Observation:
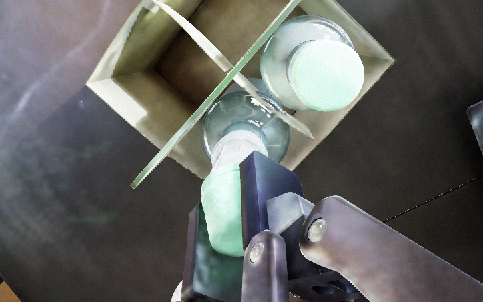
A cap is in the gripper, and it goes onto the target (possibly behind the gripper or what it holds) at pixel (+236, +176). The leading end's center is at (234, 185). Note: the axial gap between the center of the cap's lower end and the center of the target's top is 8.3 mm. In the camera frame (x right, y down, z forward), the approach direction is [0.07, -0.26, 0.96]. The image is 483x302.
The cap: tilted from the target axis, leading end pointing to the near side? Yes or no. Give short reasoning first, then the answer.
Leading end at (234, 185)
10 mm back along its center line: (240, 206)
If it were straight, that would be at (232, 196)
The difference has a component of 10.5 px to the far side
At about 2.64 px/mm, that's 10.5 / 2.64 = 4.0 mm
Its rear end leans asin(4.0 / 10) = 24° that way, so its leading end points to the near side
So: Yes
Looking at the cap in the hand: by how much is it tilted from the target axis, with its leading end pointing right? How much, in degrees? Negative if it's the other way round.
-21
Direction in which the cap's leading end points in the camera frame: [-0.21, -0.67, 0.71]
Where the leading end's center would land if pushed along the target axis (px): (236, 177)
